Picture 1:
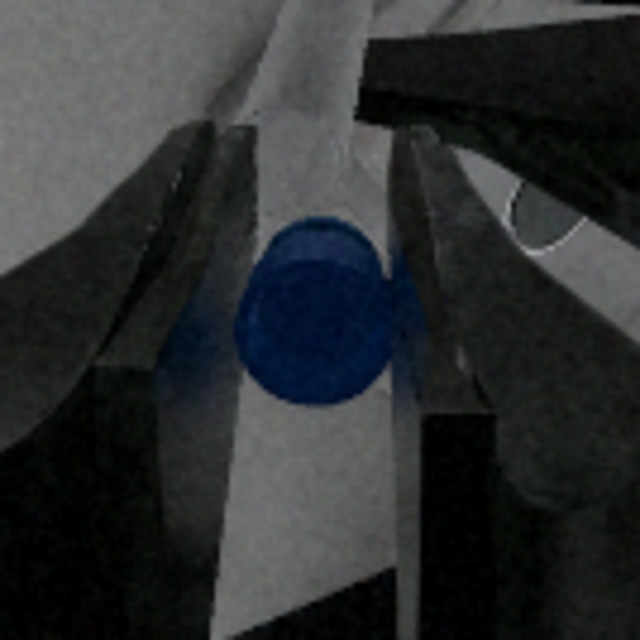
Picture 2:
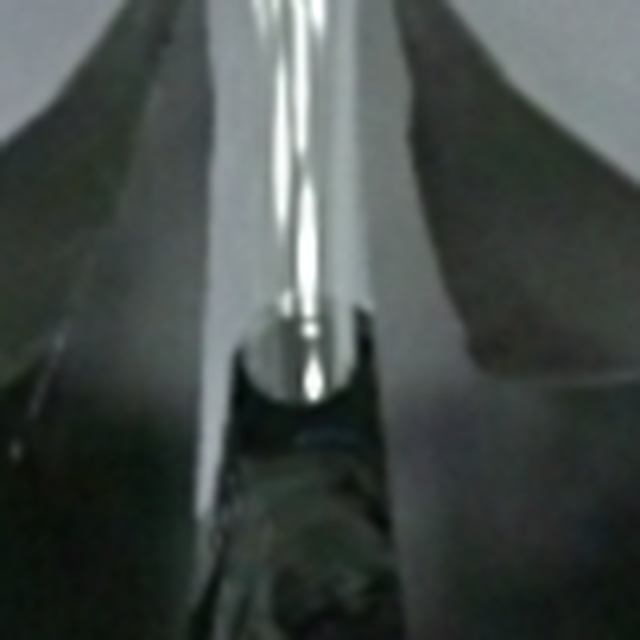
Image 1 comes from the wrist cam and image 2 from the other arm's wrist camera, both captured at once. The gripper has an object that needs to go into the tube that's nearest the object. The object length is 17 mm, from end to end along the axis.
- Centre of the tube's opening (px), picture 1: x=284, y=164
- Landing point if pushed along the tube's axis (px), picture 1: x=334, y=200
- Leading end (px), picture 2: x=332, y=463
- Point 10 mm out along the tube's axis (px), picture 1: x=273, y=205
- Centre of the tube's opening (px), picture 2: x=299, y=355
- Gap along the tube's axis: 15.6 mm
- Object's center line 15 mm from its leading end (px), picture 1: x=314, y=327
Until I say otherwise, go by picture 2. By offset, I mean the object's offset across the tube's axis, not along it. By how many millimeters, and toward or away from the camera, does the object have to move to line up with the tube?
5.1 mm away from the camera.
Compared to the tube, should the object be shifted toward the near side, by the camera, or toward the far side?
Toward the far side, 5.1 mm.
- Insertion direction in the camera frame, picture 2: [-0.02, -0.69, -0.73]
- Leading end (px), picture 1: x=321, y=269
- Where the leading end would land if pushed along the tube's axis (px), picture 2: x=332, y=393
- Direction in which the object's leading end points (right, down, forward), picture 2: [0.12, -0.71, -0.69]
